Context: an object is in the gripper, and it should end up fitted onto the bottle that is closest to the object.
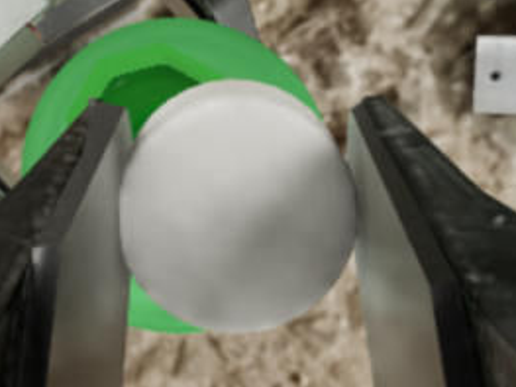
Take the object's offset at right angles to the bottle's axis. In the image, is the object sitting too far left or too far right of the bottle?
Right

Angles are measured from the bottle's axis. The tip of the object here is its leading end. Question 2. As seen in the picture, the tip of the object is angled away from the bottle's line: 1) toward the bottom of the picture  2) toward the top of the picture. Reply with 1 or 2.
2

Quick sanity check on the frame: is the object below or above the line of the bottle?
Below

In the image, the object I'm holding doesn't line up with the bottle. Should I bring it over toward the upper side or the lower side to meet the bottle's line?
upper
